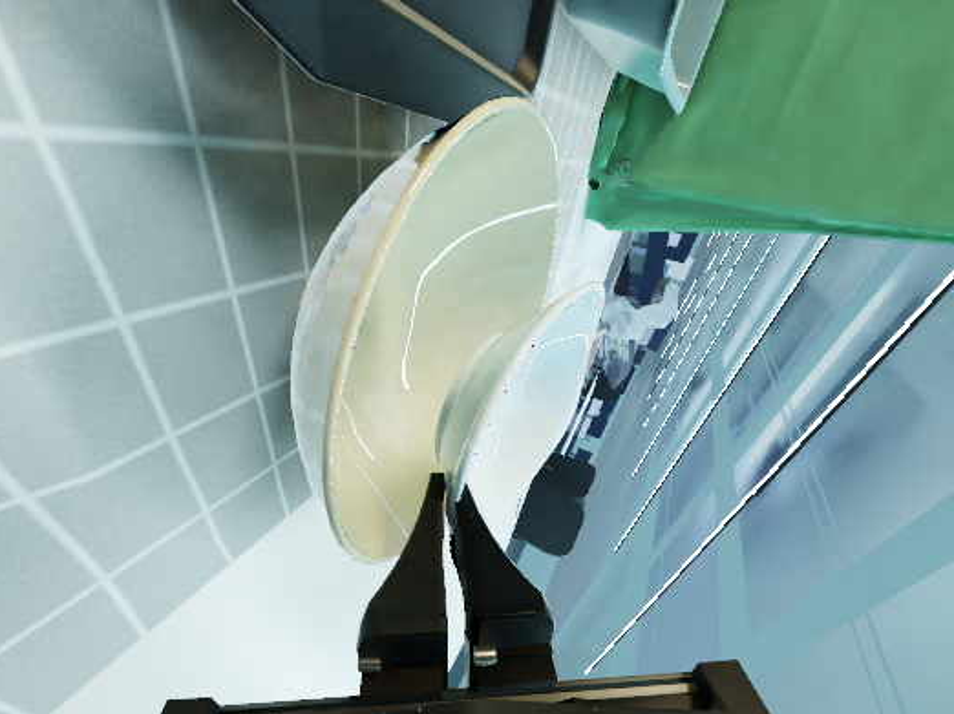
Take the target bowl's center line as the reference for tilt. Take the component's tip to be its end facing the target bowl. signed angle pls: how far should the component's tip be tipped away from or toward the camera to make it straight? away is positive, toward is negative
-6.7°

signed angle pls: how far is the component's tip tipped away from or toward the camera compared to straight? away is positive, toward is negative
+6.7°

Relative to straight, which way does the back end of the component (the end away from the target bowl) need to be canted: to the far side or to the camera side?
Far side

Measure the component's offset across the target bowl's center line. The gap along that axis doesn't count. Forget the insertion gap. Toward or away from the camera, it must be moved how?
Away from the camera

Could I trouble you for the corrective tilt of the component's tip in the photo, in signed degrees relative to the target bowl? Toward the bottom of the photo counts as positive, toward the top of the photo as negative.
+3.5°

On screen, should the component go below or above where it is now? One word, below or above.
above

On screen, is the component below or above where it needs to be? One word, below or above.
below

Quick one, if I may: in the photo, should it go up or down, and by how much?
Up, 14.3 mm
